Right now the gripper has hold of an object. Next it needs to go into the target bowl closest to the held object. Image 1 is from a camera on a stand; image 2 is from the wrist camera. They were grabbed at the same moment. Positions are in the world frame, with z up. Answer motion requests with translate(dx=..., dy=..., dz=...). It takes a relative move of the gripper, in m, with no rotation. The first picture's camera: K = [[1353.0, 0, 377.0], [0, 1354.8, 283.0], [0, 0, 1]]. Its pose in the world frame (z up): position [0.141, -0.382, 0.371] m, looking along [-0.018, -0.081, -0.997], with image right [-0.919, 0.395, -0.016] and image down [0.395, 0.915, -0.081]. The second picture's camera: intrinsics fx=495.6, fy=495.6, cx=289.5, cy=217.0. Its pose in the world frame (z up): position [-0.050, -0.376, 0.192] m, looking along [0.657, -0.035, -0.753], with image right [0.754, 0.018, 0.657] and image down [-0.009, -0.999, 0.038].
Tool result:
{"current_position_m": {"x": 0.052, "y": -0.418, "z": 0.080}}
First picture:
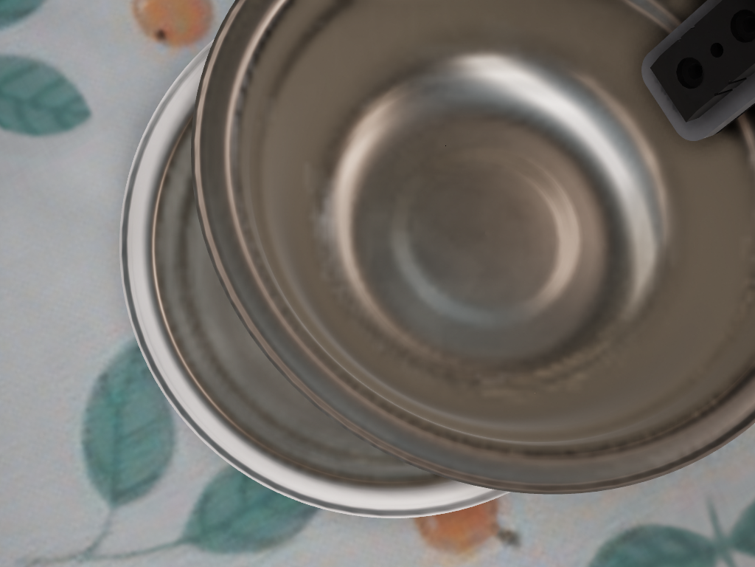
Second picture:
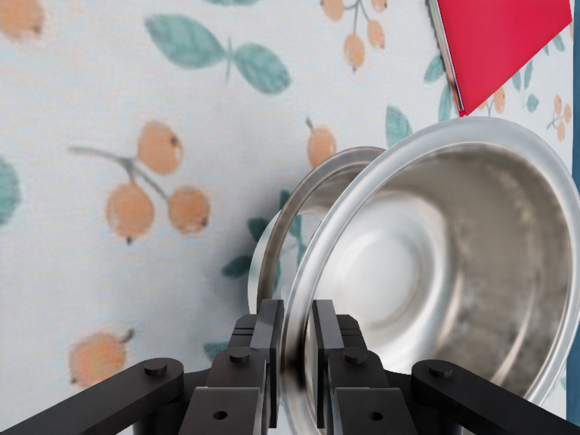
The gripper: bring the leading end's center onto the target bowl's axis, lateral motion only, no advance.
translate(dx=0.019, dy=-0.009, dz=0.000)
